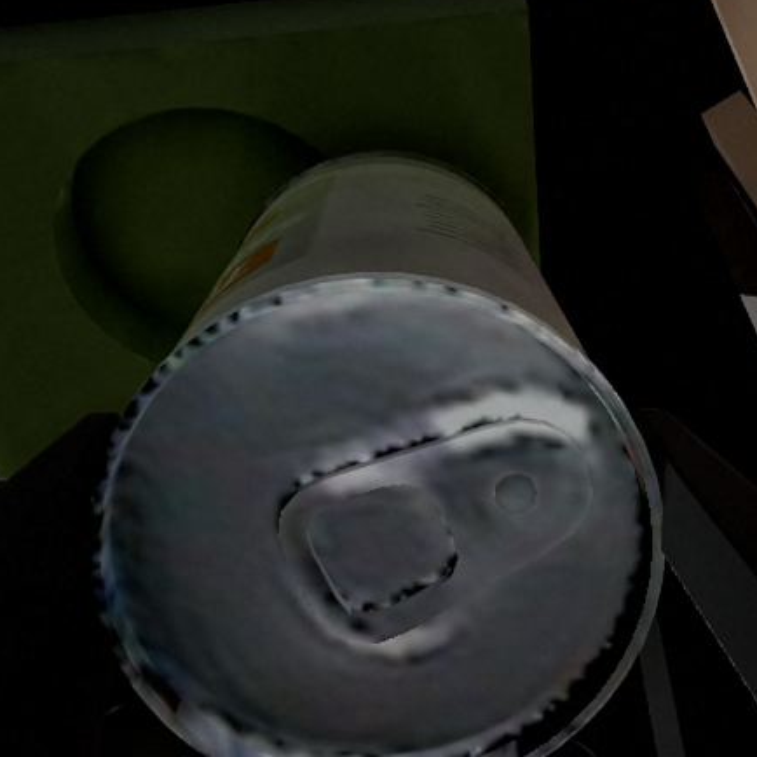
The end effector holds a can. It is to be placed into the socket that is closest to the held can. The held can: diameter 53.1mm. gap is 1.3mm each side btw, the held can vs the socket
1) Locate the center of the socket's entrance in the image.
x=212, y=251
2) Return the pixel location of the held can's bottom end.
x=384, y=303
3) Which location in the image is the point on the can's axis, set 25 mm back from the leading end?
x=382, y=348
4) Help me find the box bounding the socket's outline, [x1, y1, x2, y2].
[53, 107, 369, 375]
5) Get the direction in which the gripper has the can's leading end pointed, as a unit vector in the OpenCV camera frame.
[-0.02, -0.22, 0.97]
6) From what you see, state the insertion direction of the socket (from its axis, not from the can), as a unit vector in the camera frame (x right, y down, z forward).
[-0.01, -0.52, 0.85]
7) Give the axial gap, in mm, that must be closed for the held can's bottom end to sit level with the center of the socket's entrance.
10.1 mm
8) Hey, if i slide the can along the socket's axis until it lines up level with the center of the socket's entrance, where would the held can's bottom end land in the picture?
x=384, y=272
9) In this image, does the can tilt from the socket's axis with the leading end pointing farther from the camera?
Yes
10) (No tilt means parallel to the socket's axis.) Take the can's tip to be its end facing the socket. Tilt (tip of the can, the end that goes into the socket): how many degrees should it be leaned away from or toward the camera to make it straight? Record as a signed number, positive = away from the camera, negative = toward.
-18.4°
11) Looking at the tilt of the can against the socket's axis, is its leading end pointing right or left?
Right
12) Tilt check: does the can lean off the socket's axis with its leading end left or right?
Right
